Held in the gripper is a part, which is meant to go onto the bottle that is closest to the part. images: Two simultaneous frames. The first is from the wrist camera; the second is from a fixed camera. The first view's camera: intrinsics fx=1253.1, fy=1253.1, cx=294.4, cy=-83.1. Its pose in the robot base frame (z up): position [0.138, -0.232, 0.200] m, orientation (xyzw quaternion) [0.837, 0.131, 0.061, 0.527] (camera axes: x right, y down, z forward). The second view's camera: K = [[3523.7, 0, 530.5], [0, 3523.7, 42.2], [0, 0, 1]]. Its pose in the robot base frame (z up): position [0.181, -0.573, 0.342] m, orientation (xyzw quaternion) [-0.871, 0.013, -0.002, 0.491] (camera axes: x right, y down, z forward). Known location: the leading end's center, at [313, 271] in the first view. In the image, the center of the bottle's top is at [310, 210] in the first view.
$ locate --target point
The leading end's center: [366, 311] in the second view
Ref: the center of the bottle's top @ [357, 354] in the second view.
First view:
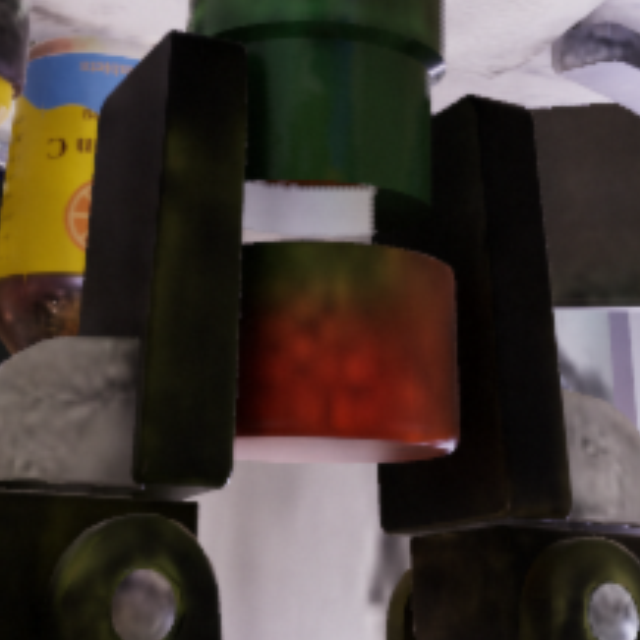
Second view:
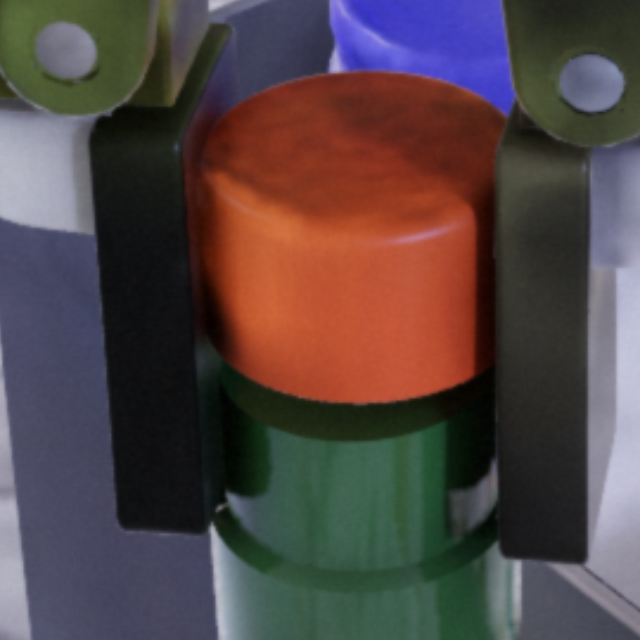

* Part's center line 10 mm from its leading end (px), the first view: [311, 386]
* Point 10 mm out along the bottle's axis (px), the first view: [306, 323]
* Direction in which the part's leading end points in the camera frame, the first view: [0.02, -0.88, 0.47]
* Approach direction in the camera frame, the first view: [0.04, -0.90, 0.44]
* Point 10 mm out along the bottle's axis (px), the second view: [353, 252]
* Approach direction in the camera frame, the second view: [0.01, 0.86, 0.52]
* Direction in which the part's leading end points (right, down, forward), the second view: [0.01, 0.87, 0.48]
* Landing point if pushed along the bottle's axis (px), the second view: [368, 365]
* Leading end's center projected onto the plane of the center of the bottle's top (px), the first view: [314, 215]
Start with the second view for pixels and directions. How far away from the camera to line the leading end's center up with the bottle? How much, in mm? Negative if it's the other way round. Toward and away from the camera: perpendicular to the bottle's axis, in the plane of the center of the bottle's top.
1.5
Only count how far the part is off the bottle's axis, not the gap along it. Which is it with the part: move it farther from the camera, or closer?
Move it farther from the camera, 1.5 mm.
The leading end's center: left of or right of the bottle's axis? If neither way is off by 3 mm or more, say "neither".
neither
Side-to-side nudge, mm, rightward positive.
-0.8 mm
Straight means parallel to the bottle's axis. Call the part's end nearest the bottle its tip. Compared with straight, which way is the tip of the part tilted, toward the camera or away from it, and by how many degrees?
Toward the camera, 2°
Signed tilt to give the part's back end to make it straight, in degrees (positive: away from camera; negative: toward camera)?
-2°
